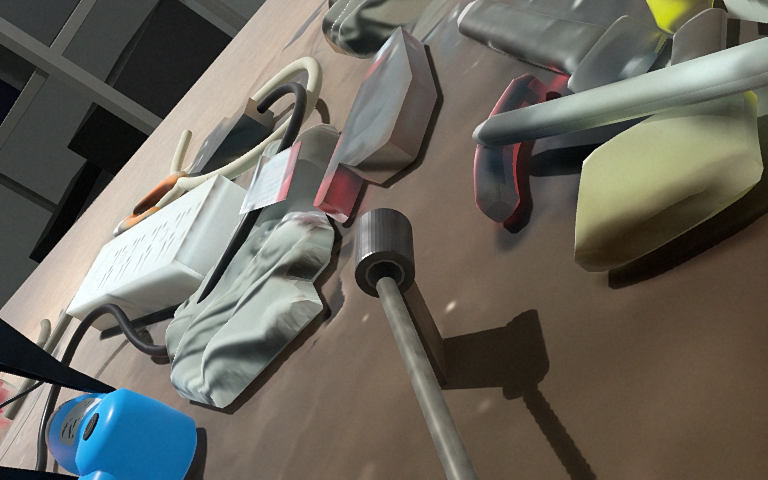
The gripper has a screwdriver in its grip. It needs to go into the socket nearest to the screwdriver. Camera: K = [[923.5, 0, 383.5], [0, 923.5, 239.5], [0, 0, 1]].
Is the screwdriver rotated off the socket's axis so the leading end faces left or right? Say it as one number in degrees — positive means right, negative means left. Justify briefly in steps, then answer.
Leading end at (386, 286)
50 mm back along its center line: (425, 384)
If it were straight, that would be at (390, 434)
The difference has a component of 35.6 px right
At about 4.81 px/mm, that's 35.6 / 4.81 = 7.4 mm
Its back end leans asin(7.4 / 50) = 9° that way, so its leading end points left
So: -9
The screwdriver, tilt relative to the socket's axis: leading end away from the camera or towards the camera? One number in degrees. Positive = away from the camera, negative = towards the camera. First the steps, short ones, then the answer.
Leading end at (386, 286)
50 mm back along its center line: (425, 384)
If it were straight, that would be at (390, 434)
The difference has a component of 41.4 px towards the camera
At about 3.39 px/mm, that's 41.4 / 3.39 = 12.2 mm
Its back end leans asin(12.2 / 50) = 14° that way, so its leading end points away from the camera
So: +14
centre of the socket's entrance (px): (384, 275)
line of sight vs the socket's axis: 38°
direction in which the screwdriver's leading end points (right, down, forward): [-0.16, -0.36, 0.92]
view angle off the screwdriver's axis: 26°
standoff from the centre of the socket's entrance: 4.7 mm
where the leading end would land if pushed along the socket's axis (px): (385, 274)
